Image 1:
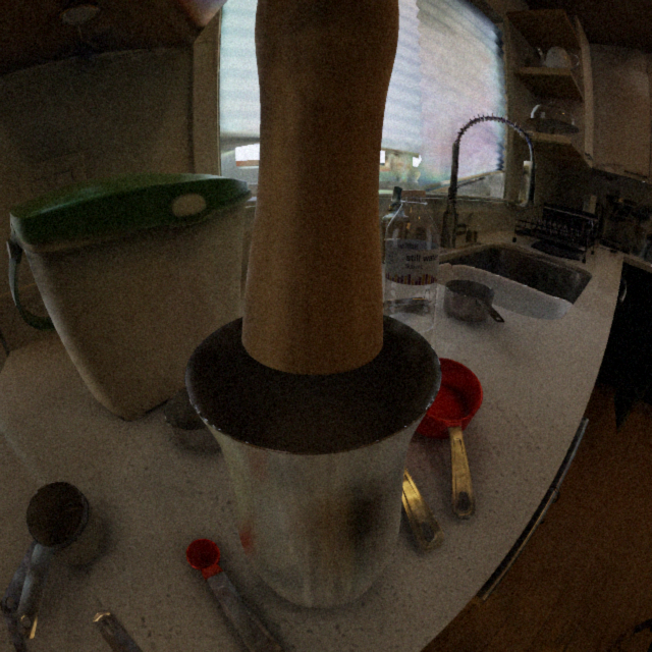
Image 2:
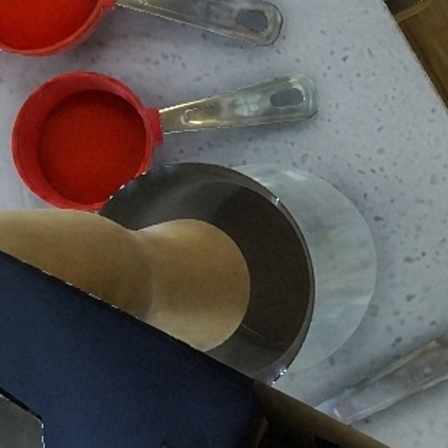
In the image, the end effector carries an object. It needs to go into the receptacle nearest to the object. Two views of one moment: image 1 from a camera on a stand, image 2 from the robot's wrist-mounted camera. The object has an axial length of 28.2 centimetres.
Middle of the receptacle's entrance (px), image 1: [312, 356]
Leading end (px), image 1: [312, 340]
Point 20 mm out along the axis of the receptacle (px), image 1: [311, 296]
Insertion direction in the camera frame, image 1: [0.00, 0.89, 0.46]
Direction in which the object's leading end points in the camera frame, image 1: [-0.04, 0.91, 0.41]
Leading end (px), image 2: [187, 285]
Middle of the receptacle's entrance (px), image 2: [192, 285]
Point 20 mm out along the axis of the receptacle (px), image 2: [175, 289]
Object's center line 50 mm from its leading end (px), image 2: [131, 287]
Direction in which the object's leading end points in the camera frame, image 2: [0.37, 0.14, 0.92]
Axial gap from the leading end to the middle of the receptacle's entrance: 6 mm
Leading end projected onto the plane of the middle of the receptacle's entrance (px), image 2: [192, 284]
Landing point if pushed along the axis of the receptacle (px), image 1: [312, 356]
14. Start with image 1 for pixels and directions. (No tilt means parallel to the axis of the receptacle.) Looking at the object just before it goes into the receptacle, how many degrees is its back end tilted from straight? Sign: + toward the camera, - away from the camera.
-3°
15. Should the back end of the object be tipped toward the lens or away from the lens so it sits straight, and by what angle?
Toward the lens, 3°
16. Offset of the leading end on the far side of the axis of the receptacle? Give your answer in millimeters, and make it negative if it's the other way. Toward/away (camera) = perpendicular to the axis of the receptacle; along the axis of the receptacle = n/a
0
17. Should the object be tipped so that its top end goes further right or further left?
left
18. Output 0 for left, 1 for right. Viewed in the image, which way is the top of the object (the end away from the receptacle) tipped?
1
